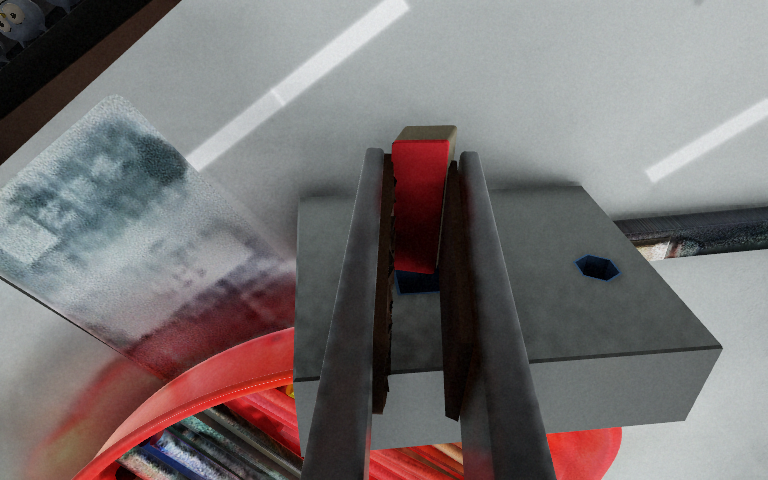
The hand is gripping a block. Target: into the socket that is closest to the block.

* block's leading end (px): (415, 262)
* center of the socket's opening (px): (423, 277)
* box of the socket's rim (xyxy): [394, 263, 454, 293]
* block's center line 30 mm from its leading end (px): (422, 147)
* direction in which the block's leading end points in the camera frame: [-0.01, 0.83, 0.56]
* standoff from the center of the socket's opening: 8.7 mm
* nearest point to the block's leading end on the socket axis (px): (425, 250)
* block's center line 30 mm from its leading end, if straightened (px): (423, 148)
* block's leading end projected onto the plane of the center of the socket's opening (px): (414, 289)

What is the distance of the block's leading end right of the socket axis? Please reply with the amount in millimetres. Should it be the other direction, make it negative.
-2.1

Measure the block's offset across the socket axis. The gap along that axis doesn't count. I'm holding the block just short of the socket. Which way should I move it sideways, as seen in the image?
Right.

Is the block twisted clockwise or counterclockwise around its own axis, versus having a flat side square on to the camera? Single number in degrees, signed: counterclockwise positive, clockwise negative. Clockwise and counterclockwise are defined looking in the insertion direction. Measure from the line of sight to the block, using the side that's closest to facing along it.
-13

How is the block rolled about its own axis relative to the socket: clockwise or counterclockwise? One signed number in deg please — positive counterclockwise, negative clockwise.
-24

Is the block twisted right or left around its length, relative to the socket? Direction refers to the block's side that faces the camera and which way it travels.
left

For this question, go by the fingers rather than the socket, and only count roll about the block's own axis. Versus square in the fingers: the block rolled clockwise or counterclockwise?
clockwise

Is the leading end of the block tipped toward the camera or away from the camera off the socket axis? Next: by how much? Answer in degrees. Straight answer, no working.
toward, 1 degree

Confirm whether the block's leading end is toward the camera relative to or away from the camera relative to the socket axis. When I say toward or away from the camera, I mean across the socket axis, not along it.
toward

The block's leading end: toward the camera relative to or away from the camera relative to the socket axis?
toward
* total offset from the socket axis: 5.6 mm
